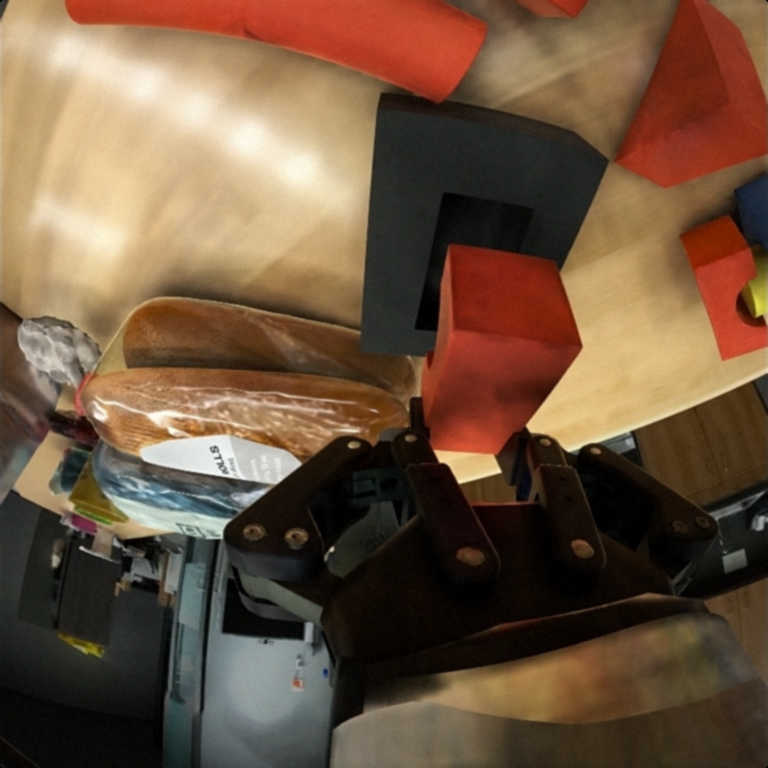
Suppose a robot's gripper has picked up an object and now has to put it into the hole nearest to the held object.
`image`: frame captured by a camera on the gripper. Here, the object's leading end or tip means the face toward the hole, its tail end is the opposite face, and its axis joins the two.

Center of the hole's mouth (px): (468, 274)
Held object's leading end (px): (478, 325)
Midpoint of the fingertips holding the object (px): (458, 418)
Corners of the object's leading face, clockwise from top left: (448, 242), (555, 259), (496, 382), (421, 374)
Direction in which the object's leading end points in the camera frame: [0.09, -0.84, 0.54]
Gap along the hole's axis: 28.5 mm
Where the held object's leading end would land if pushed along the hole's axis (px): (469, 280)
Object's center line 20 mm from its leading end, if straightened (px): (486, 365)

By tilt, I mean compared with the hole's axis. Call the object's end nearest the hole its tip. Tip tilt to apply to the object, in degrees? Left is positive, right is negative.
+4.0°

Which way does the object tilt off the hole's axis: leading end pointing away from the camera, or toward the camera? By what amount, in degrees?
1.5 deg toward

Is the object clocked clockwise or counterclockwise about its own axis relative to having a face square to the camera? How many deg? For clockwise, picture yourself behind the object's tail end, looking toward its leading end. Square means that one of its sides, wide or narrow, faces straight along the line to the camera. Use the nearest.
17.2 deg clockwise

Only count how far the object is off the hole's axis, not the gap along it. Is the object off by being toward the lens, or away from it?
Away from the lens, 3.3 mm.

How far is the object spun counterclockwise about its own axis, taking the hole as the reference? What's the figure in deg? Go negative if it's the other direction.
+2.6

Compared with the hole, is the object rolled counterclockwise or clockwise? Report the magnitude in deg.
2.6 deg counterclockwise
